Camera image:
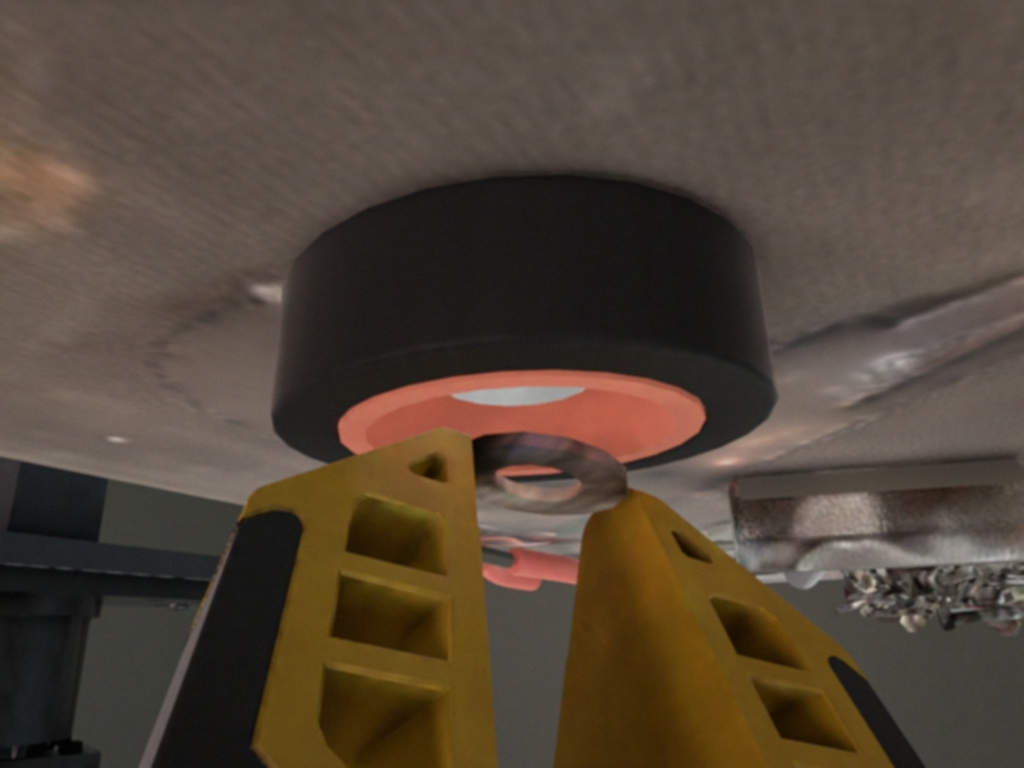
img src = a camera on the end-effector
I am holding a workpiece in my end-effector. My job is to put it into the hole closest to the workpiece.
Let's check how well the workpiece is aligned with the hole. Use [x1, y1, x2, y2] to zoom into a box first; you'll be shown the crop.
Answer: [200, 110, 800, 710]
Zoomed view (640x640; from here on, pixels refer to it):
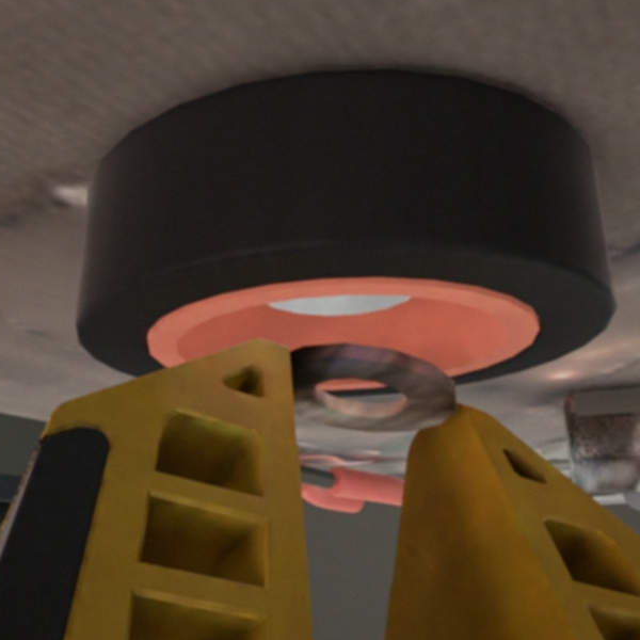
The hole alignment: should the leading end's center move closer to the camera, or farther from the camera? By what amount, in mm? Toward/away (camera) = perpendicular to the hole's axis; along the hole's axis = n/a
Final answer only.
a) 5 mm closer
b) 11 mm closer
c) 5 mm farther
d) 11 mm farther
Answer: a
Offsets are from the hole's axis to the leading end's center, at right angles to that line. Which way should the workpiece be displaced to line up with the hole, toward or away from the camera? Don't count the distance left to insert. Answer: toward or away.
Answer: toward
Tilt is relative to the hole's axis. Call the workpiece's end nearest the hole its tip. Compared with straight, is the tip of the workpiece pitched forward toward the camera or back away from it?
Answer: The tip is pitched back away from the camera.
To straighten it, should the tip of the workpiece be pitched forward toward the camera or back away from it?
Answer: The tip should be pitched forward toward the camera.
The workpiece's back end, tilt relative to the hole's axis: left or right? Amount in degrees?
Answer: Left, 8°
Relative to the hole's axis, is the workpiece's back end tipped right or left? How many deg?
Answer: Left, 8°
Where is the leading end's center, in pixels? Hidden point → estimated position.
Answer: (361,385)
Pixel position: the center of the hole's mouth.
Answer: (338,348)
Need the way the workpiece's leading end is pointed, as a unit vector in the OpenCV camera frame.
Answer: [0.13, -0.86, 0.49]
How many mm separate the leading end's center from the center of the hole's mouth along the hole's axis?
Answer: 4 mm
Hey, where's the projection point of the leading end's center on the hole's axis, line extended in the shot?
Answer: (339,378)
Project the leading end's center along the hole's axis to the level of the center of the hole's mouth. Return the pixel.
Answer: (360,356)
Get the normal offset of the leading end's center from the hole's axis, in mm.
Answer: 6 mm
